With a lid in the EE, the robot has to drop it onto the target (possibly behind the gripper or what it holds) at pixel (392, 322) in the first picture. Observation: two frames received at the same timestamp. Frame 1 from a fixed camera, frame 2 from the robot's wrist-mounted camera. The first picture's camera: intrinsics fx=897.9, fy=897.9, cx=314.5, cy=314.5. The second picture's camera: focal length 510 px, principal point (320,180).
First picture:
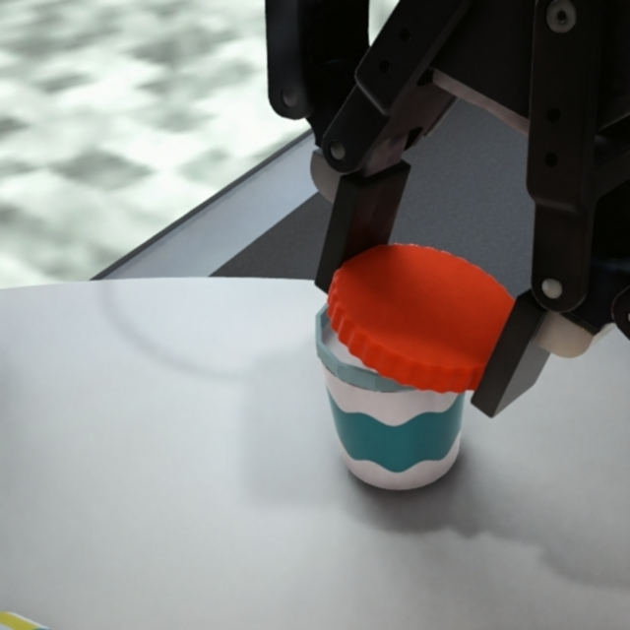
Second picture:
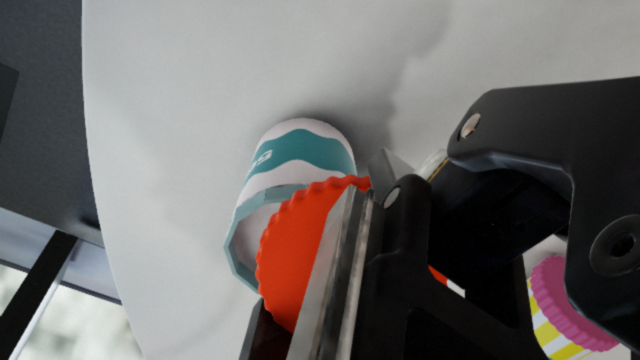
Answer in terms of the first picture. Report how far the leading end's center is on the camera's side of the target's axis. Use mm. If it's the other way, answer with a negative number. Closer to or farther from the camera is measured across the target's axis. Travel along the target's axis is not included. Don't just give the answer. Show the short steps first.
The first picture: leading end at (421,324), target at (392,322)
The second picture: leading end at (351,261), target at (298,254)
Let g be the gap along the axis, d the offset away from the first picture's camera, and s the offset to the right in the first picture
s ≈ 8.0 mm
In the first picture it looks -1.1 mm out along the axis: 0.77 g + 0.64 d - 0.01 s = -1.1
In the second picture it looks 14.9 mm across the axis (right is positive): -0.99 d - 0.16 s = 14.9
Solving: g = 12.3 mm, d = -16.3 mm
Final answer: 16.3

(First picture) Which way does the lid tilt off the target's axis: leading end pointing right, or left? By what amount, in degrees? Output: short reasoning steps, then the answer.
Leading end at (421,324)
10 mm back along its center line: (432,295)
If it were straight, that would be at (420,294)
The difference has a component of 11.5 px right
At about 3.91 px/mm, that's 11.5 / 3.91 = 2.9 mm
Its rear end leans asin(2.9 / 10) = 17° that way, so its leading end points left
Final answer: 17° left

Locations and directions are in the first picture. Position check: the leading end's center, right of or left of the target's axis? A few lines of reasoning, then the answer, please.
Leading end at (421,324), target at (392,322)
Gap along the axis ≈ 12.3 mm
Pushed straight on, it lands at (422,359)
Its miss has a component of 28.8 px right
Scale that way ≈ 3.58 px/mm
Offset = 28.8 / 3.58 = 8.0 mm
Final answer: right

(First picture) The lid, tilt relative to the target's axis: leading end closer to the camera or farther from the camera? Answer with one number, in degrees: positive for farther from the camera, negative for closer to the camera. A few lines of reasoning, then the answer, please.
Leading end at (421,324)
10 mm back along its center line: (432,295)
If it were straight, that would be at (420,294)
The difference has a component of 0.1 px closer to the camera
At about 2.39 px/mm, that's 0.1 / 2.39 = 0.0 mm
Its rear end leans asin(0.0 / 10) = 0° that way
Final answer: 0

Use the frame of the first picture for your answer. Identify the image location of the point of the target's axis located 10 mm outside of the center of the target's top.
(390,294)

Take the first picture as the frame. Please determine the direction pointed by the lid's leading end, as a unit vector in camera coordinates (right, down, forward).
[-0.20, 0.75, 0.63]

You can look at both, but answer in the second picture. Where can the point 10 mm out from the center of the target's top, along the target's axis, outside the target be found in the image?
(296,278)

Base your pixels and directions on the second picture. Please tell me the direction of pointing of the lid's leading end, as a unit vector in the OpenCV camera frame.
[0.03, -0.33, 0.94]

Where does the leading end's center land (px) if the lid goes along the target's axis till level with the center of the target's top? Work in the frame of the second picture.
(349,232)

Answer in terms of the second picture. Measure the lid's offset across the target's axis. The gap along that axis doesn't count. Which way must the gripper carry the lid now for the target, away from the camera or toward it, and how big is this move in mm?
Away from the camera, 9.4 mm.

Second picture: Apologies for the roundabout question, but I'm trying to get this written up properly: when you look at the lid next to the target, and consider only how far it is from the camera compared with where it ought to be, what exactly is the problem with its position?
It's too close to the camera
